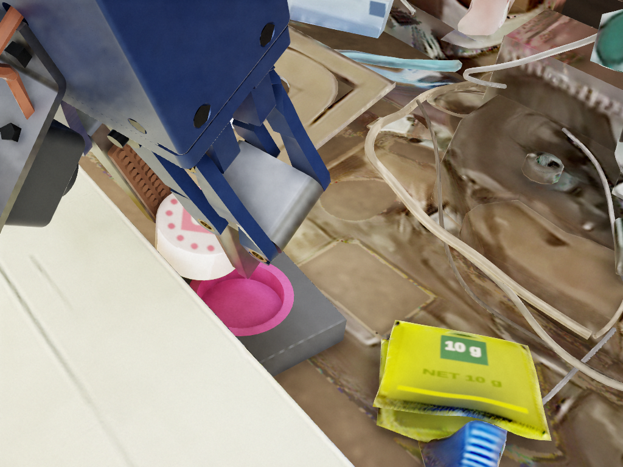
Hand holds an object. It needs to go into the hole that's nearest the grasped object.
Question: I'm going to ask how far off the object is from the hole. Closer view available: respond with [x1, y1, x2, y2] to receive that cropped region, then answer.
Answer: [80, 150, 340, 410]
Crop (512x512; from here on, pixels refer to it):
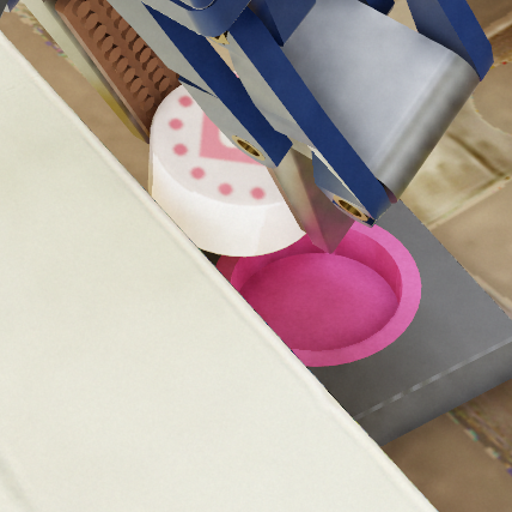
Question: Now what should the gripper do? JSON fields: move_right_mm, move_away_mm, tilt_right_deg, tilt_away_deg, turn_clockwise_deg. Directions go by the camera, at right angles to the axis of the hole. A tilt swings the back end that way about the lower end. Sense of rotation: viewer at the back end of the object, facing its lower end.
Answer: {"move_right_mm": 16.1, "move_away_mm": -3.2, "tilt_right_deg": -7, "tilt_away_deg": 8, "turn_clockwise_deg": 0}
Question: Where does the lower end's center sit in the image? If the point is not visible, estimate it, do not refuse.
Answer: (237, 186)
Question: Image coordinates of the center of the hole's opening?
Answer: (317, 284)
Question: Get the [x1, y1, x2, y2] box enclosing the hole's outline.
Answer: [230, 223, 402, 350]
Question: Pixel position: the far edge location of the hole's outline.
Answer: (314, 223)
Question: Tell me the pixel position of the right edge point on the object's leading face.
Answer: (324, 191)
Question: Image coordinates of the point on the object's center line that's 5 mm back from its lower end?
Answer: (239, 169)
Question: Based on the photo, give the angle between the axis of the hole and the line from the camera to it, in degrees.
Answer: 43 degrees
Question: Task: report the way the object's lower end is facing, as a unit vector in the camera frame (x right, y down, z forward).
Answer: [-0.22, 0.64, 0.74]
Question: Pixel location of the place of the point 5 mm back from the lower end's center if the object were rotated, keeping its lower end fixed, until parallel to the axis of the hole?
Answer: (236, 167)
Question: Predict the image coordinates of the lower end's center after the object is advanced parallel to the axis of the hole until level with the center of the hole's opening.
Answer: (240, 274)
